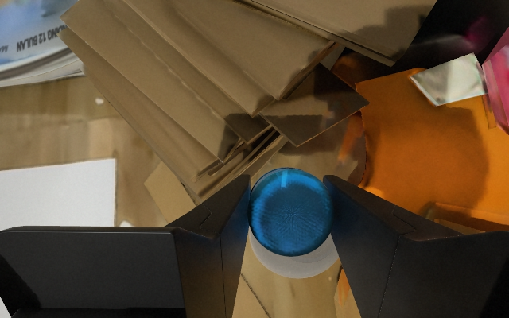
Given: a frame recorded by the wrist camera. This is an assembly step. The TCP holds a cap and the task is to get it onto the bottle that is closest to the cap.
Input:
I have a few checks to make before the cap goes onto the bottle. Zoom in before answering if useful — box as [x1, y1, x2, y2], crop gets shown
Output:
[210, 110, 390, 290]
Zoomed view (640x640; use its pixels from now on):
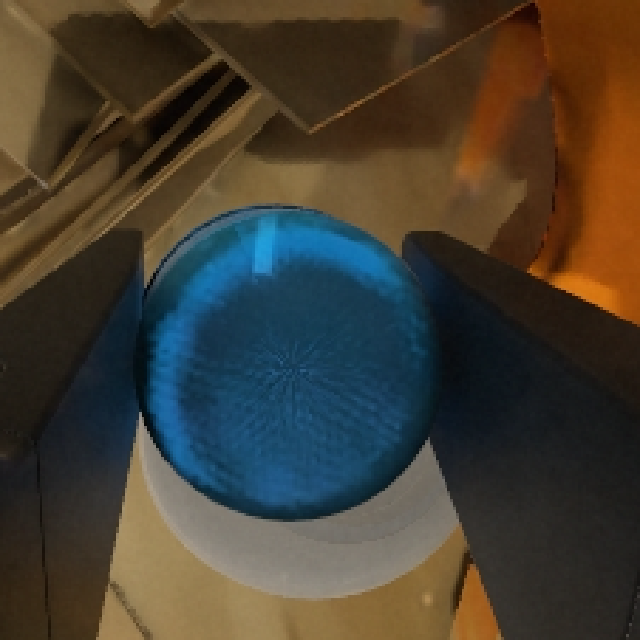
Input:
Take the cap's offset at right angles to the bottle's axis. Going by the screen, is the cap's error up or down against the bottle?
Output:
The error is up on the screen.
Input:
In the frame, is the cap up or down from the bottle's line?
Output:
It's up from the line in the frame.
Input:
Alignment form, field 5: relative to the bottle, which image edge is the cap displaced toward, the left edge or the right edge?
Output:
Left edge
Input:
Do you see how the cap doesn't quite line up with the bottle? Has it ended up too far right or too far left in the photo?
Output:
It's ended up too far left.
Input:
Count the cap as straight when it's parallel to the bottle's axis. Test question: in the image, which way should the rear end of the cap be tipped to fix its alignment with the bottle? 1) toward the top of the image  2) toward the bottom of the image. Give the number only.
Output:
1
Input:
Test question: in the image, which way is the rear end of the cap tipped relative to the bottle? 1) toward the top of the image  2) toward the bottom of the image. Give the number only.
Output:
2
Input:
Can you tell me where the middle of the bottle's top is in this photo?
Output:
(351,420)
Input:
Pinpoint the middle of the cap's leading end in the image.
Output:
(273,341)
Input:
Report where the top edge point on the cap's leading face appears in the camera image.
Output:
(272,203)
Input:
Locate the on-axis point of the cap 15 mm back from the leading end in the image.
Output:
(291,366)
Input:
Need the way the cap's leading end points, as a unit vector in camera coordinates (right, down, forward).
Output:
[0.01, 0.02, 1.00]
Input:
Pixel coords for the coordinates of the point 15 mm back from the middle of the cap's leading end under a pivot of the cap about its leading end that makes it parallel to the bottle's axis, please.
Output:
(288,334)
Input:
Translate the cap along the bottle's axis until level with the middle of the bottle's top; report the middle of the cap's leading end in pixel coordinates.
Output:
(262,347)
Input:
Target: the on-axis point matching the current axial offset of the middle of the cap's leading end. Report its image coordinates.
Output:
(375,425)
